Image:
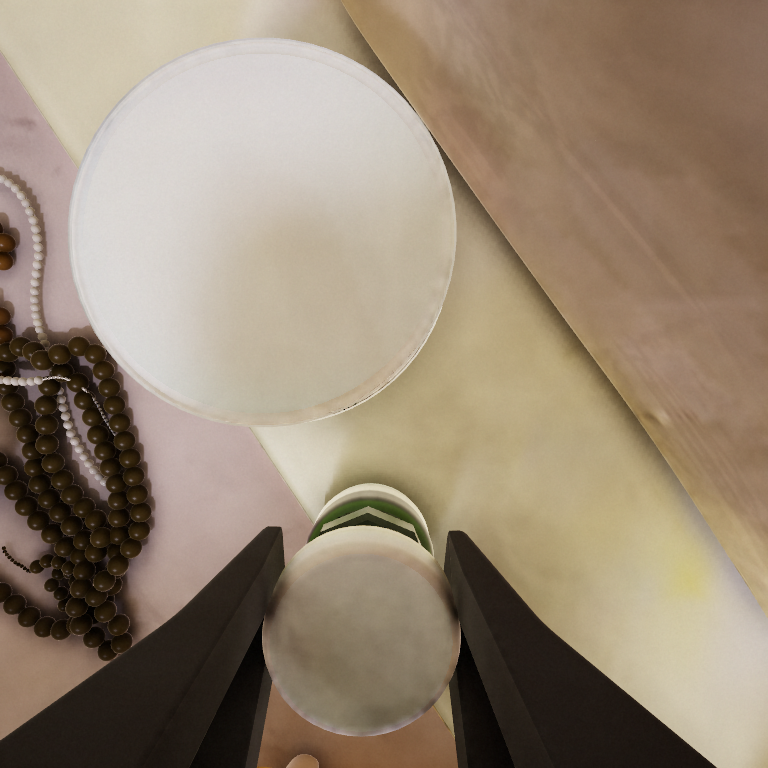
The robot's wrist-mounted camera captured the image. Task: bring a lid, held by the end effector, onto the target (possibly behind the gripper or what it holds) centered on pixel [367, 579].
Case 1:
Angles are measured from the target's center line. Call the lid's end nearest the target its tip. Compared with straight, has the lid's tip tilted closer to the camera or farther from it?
Closer to the camera.

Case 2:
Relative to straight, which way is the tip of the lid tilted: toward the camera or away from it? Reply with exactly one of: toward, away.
toward
